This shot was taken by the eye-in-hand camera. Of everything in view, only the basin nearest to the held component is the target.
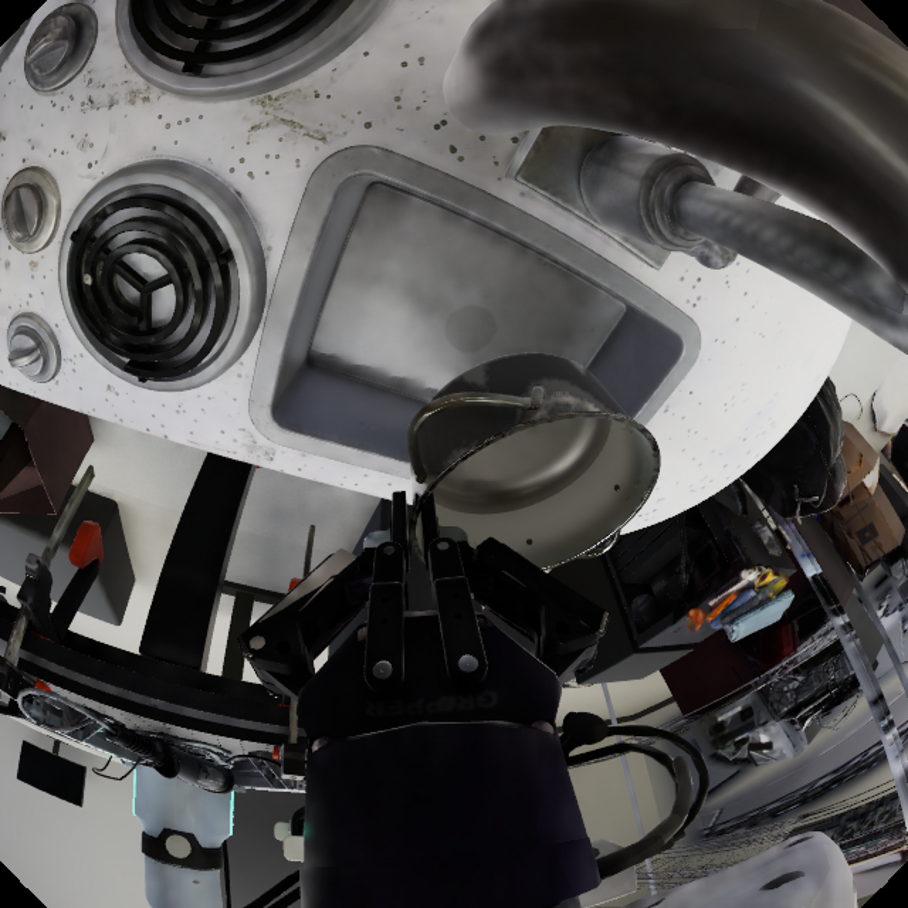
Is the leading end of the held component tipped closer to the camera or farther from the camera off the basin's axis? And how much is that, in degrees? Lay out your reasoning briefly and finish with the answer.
If it were straight, the held component would be seen about 41° from end-on
It's seen about 47° from end-on
Its tail end leans 47 - 41 = 6° farther from the camera, so its leading end points closer to the camera
Final answer: Closer, 6 degrees
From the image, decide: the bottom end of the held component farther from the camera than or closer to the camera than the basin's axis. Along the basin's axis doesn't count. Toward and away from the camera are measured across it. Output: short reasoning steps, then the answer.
Leading end at [508, 431], basin at [486, 377]
Gap along the axis ≈ 20.8 mm
Pushed straight in, it lands at [501, 409]
Its miss has a component of 35.6 px farther from the camera
Scale that way ≈ 1.35 px/mm
Offset = 35.6 / 1.35 = 26.4 mm
Final answer: Farther
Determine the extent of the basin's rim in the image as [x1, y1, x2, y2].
[265, 164, 693, 504]
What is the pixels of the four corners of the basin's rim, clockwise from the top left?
[346, 164], [693, 344], [560, 504], [265, 425]
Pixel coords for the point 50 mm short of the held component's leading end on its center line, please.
[535, 498]
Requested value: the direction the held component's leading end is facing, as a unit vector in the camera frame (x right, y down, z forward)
[-0.19, -0.71, 0.68]
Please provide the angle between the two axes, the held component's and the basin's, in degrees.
6 degrees
